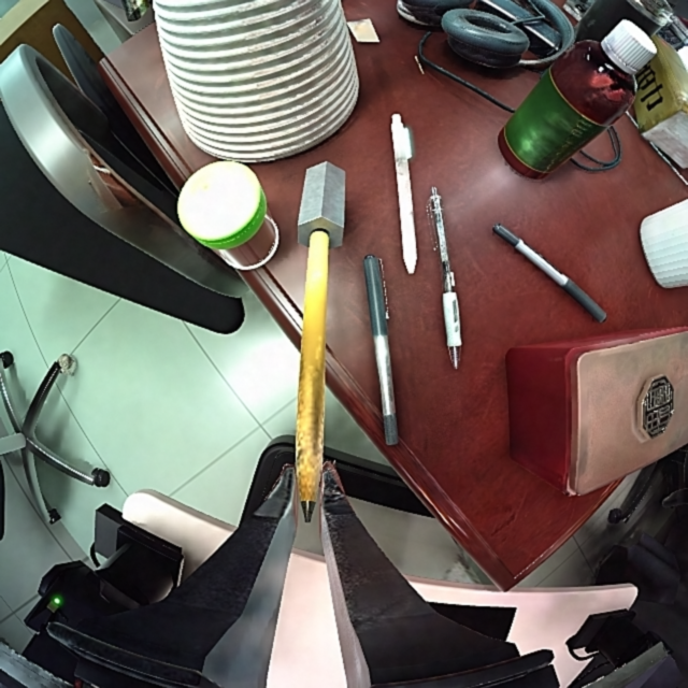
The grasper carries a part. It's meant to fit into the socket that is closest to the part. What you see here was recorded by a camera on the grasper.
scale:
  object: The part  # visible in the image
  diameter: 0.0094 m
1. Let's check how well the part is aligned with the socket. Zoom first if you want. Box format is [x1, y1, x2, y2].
[260, 220, 370, 330]
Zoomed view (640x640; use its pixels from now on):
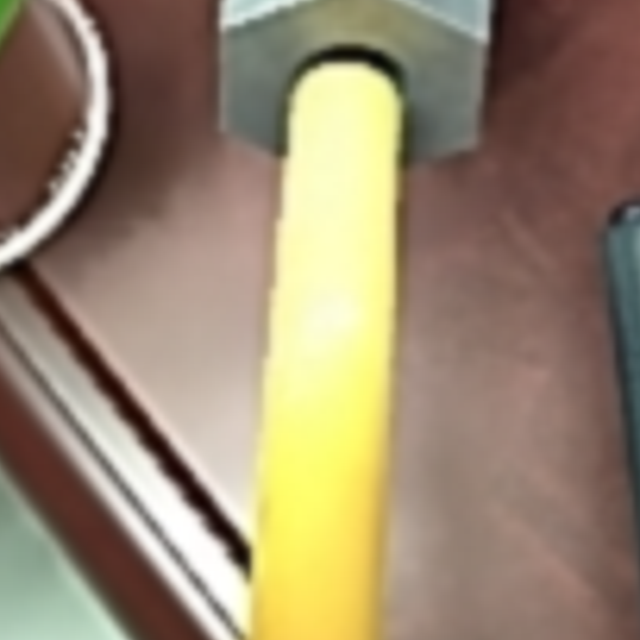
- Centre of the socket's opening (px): [351, 88]
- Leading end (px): [346, 105]
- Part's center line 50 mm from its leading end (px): [321, 526]
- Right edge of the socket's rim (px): [412, 93]
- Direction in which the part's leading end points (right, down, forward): [-0.01, -0.81, 0.58]
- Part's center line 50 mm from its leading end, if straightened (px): [307, 586]
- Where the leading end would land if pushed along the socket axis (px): [347, 84]
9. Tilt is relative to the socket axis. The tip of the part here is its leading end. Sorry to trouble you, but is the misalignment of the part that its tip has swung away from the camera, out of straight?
Yes
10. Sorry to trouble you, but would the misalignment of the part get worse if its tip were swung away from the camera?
Yes
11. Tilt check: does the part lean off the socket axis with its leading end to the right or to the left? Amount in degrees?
Left, 1°
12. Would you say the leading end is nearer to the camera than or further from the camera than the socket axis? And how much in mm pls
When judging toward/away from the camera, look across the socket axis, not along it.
Nearer, 0.4 mm
